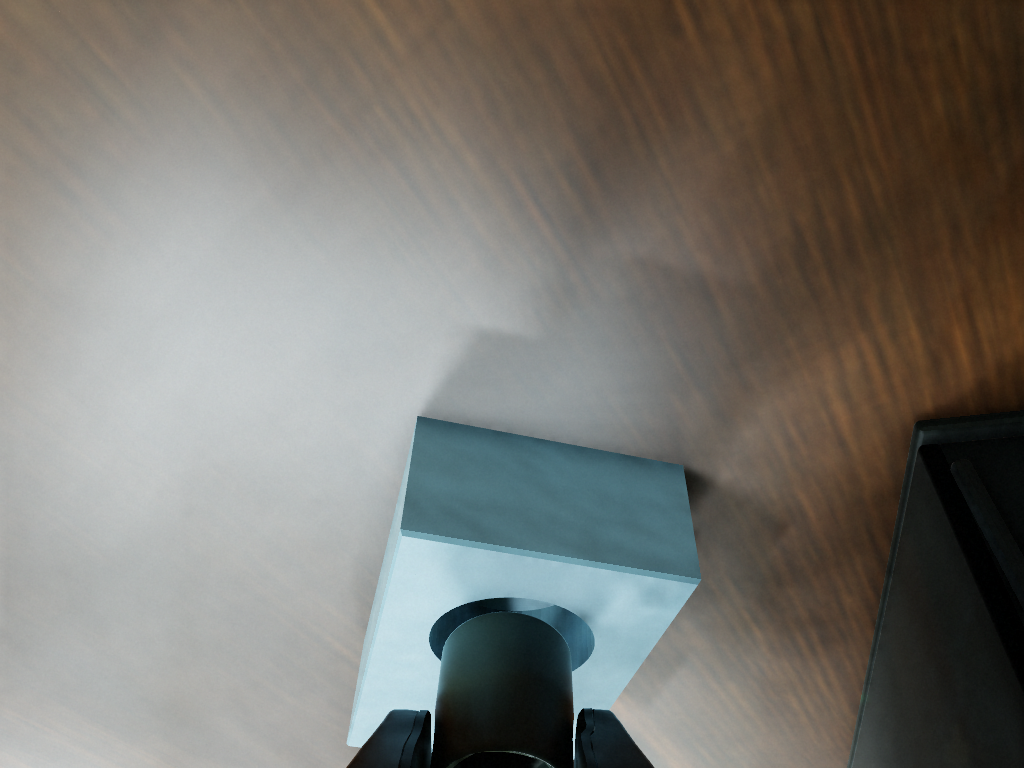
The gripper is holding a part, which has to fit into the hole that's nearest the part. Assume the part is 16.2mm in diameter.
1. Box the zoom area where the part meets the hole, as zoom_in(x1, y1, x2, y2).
zoom_in(270, 418, 620, 768)
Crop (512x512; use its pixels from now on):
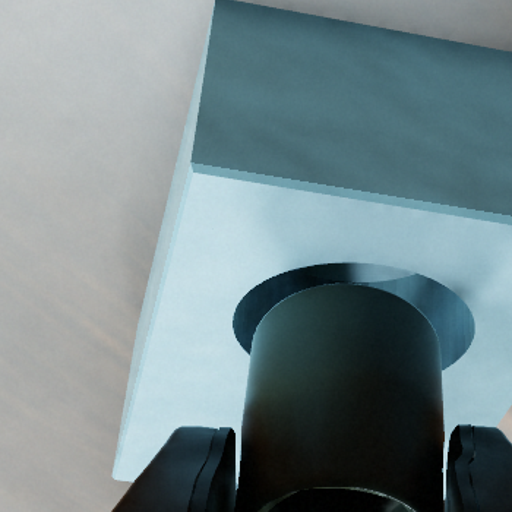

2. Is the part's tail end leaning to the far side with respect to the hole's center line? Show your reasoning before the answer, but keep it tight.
If it were straight, the part would be seen about 61° from end-on
It's seen about 46° from end-on
Its tail end leans 61 - 46 = 15° to the near side, so its leading end points to the far side
Final answer: No

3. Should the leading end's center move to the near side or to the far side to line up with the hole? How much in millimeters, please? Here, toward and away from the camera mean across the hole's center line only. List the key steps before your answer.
Leading end at [346, 350], hole at [353, 329]
Gap along the axis ≈ 3.3 mm
Pushed straight in, it lands at [347, 315]
Its miss has a component of 14.4 px to the near side
Scale that way ≈ 5.91 px/mm
Offset = 14.4 / 5.91 = 2.4 mm
Final answer: 2.4 mm to the far side
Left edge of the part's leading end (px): [252, 346]
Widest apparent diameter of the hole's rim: 242 px
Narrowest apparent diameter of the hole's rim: 126 px
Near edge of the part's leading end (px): [348, 278]
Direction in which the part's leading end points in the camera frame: [0.02, -0.47, 0.88]
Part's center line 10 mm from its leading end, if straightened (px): [342, 466]
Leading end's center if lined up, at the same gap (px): [352, 364]
